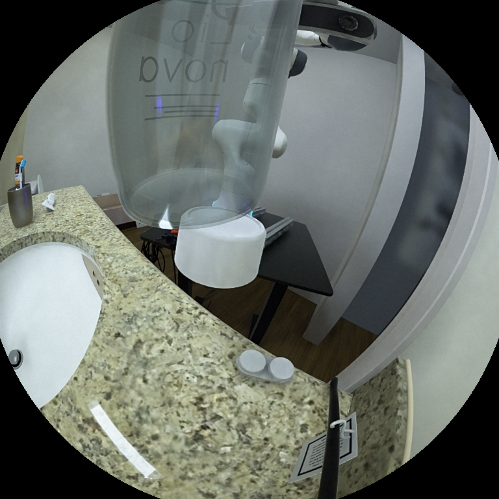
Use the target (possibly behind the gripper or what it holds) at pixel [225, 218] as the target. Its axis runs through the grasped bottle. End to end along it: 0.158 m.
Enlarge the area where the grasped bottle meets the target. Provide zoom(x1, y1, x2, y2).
zoom(50, 20, 320, 290)
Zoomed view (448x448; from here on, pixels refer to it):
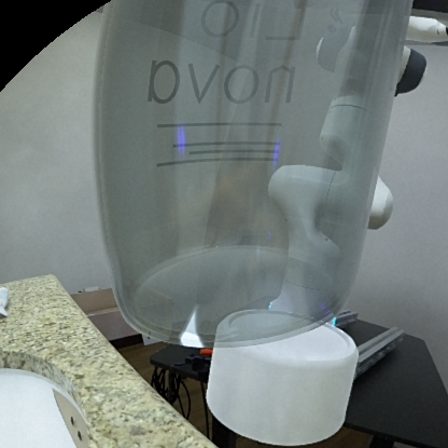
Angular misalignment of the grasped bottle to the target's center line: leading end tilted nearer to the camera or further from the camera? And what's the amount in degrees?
13 degrees further
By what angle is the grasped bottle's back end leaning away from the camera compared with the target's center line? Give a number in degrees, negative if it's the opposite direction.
-13
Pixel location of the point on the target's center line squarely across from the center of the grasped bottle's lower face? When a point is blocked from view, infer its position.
(296, 299)
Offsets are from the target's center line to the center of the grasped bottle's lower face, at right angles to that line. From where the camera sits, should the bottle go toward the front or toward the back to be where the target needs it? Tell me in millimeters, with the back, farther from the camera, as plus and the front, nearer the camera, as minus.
-4.8 mm
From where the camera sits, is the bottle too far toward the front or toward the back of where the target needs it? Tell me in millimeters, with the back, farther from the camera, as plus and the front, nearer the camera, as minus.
+4.8 mm
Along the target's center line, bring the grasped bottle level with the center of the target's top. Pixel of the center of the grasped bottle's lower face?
(230, 314)
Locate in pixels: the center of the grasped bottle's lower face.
(234, 284)
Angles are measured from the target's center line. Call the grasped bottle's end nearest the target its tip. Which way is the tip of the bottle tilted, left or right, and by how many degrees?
Right, 8 degrees
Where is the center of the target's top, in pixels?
(290, 329)
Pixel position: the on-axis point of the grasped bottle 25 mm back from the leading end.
(236, 178)
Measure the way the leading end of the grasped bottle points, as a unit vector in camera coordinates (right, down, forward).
[-0.14, 0.74, 0.66]
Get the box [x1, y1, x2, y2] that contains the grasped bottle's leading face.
[122, 250, 349, 354]
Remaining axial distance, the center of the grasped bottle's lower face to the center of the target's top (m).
0.0074 m
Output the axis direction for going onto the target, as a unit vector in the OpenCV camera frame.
[-0.24, 0.86, 0.44]
